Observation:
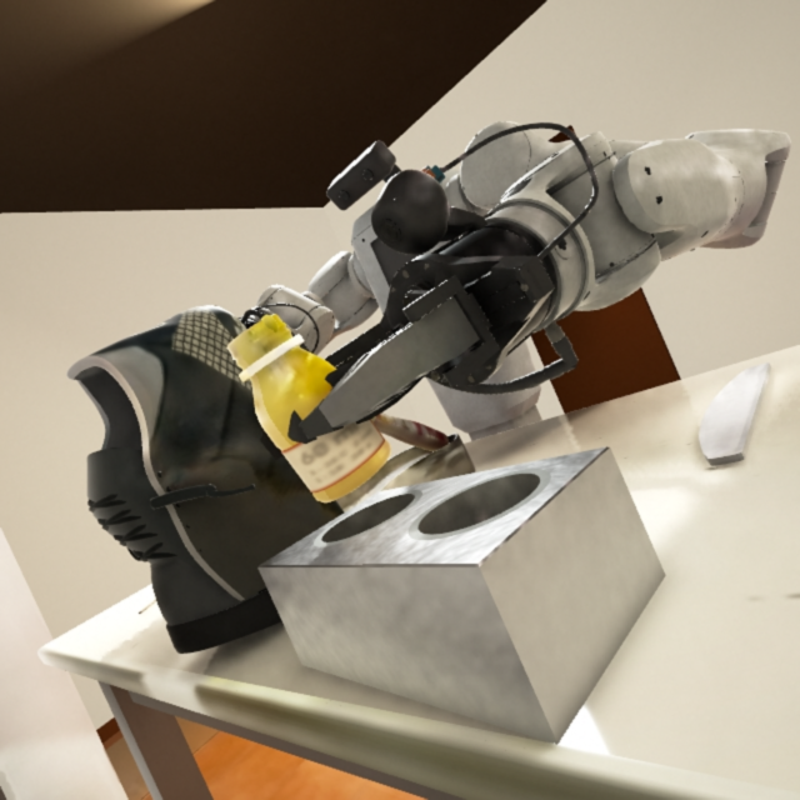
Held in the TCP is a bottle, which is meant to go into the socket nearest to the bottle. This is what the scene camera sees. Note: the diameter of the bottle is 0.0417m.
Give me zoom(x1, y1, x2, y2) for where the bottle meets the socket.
zoom(120, 260, 500, 640)
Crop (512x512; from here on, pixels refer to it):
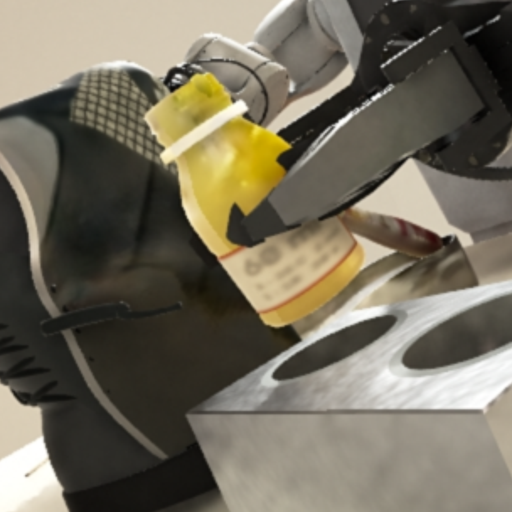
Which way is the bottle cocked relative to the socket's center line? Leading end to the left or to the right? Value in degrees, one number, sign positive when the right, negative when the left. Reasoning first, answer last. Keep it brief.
Leading end at (319, 291)
50 mm back along its center line: (233, 171)
If it were straight, that would be at (259, 157)
The difference has a component of 29.5 px to the left
At about 3.03 px/mm, that's 29.5 / 3.03 = 9.7 mm
Its rear end leans asin(9.7 / 50) = 11° that way, so its leading end points to the right
So: 11
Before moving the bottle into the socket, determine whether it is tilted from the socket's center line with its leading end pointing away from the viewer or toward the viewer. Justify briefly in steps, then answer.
If it were straight, the bottle would be seen about 83° from end-on
It's seen about 76° from end-on
Its rear end leans 83 - 76 = 7° toward the viewer, so its leading end points away from the viewer
So: away
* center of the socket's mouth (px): (334, 346)
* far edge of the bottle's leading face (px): (313, 281)
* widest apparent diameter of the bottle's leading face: 118 px
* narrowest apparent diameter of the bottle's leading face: 27 px
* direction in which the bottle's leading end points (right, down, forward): [0.56, 0.81, 0.16]
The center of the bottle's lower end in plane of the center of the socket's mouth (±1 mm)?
no
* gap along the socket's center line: 18.8 mm
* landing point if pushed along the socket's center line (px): (342, 341)
